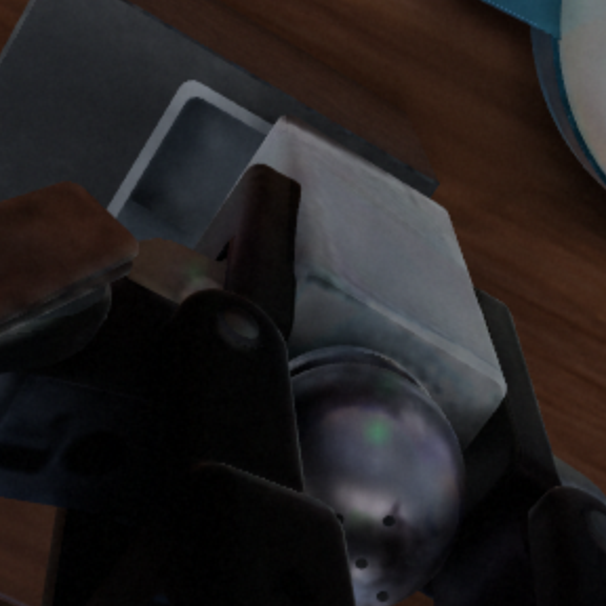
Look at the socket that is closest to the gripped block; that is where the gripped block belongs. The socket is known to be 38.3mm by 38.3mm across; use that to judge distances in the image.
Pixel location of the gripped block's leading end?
[314, 238]

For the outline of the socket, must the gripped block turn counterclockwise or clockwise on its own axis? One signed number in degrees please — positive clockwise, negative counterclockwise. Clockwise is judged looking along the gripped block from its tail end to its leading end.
-1

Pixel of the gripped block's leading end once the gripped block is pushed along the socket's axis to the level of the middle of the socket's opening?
[311, 203]

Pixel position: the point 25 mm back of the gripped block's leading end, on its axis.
[323, 303]

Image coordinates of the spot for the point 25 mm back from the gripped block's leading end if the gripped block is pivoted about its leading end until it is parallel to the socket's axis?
[319, 304]

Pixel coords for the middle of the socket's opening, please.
[227, 222]

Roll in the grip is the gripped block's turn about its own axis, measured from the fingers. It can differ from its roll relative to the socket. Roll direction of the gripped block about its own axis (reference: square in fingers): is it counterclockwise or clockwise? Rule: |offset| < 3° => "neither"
neither

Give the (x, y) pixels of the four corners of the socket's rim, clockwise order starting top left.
[191, 92], [363, 191], [261, 345], [94, 252]

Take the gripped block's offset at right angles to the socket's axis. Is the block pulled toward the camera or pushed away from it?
pulled

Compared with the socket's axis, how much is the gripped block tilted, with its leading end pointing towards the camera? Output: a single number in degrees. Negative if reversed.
-1

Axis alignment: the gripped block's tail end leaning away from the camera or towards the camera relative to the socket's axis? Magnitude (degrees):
towards, 1°

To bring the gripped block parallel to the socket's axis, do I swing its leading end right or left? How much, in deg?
right, 1°

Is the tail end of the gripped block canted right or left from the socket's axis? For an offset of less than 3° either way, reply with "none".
none

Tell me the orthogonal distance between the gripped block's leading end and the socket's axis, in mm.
16.8 mm
